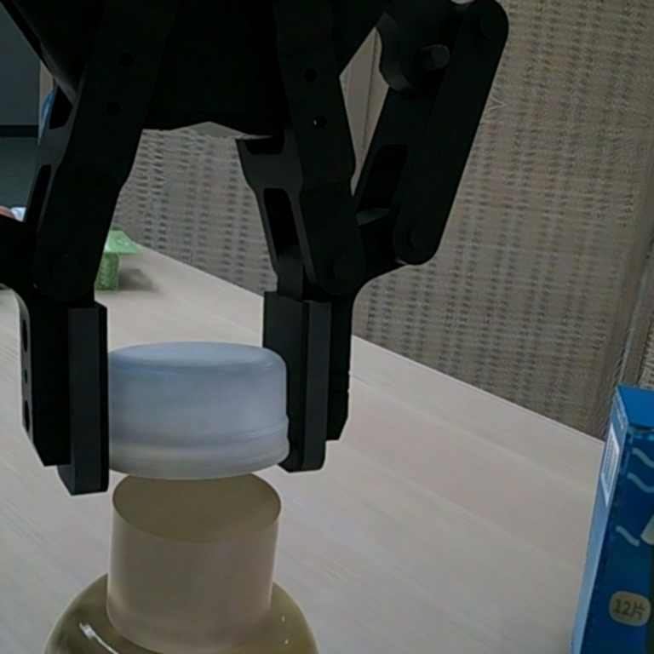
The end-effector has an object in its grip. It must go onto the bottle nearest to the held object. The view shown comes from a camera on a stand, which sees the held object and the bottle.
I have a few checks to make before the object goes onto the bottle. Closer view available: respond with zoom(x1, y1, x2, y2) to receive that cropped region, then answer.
zoom(50, 280, 360, 590)
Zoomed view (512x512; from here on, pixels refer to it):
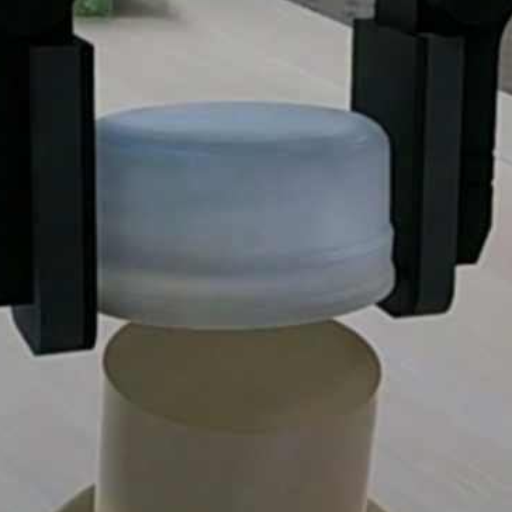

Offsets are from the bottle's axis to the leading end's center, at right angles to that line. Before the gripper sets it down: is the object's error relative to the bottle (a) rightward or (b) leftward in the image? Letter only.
b

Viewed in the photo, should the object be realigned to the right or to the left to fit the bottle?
Right

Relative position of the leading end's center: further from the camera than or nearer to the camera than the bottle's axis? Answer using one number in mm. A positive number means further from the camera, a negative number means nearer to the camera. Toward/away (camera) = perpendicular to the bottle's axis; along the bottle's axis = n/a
+5.2

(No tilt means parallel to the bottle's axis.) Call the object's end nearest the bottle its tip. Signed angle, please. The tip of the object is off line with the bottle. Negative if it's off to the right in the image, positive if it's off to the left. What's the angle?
-5°

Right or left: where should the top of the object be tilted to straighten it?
right

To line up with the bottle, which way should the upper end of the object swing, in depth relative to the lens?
Toward the lens

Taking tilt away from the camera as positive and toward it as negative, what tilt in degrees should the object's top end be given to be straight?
-11°

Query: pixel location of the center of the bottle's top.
[244, 360]

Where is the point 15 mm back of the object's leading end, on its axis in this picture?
[234, 169]

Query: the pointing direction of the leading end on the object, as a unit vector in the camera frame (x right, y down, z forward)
[-0.02, 0.99, 0.13]

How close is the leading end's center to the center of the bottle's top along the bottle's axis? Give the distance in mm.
8.1 mm

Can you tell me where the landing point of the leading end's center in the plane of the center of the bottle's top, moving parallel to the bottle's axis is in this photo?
[229, 340]
